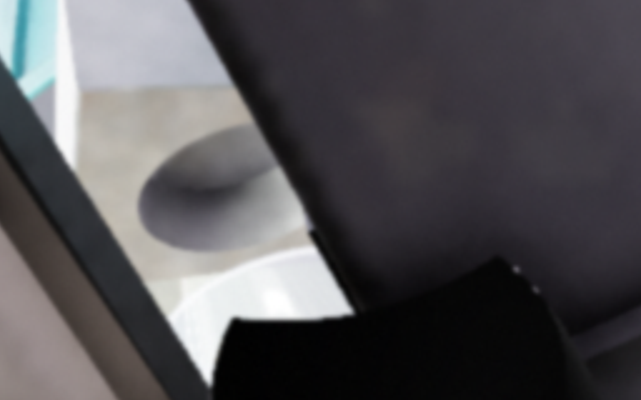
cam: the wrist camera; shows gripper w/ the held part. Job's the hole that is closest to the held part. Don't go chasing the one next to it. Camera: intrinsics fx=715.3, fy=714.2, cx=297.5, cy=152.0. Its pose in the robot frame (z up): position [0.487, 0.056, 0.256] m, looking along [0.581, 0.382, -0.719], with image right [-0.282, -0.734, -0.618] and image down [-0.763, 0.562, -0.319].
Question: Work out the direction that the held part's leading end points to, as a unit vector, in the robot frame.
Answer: [1.00, 0.02, -0.02]
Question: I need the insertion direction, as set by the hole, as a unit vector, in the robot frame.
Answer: [1.00, 0.00, 0.00]
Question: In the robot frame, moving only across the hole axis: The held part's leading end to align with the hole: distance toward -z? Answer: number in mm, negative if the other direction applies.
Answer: 7.3
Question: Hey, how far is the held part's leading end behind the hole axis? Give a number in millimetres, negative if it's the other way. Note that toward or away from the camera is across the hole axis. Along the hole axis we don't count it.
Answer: -8.7
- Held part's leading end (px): (281, 313)
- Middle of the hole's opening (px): (246, 193)
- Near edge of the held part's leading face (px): (263, 255)
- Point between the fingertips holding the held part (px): (290, 341)
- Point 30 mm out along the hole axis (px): (288, 333)
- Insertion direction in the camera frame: [-0.28, -0.76, 0.58]
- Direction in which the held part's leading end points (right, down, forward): [-0.28, -0.75, 0.60]
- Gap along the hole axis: 30.0 mm
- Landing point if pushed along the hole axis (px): (237, 168)
